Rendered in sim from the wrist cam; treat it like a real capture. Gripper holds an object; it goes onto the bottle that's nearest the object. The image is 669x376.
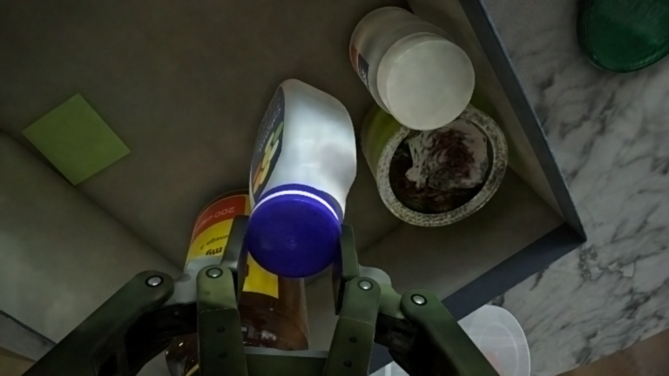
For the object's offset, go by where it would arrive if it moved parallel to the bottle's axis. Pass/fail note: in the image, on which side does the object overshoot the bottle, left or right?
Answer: Left
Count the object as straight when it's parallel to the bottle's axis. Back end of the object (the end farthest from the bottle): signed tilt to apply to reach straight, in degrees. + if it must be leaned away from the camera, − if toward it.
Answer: 2°
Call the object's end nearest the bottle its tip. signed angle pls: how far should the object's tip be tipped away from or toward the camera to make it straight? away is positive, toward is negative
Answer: -2°
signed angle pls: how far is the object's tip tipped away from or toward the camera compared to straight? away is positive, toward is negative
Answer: +2°
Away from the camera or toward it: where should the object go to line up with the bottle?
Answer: Away from it
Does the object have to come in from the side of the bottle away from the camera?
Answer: No
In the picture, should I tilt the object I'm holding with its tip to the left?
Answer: Yes
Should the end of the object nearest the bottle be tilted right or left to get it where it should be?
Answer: left
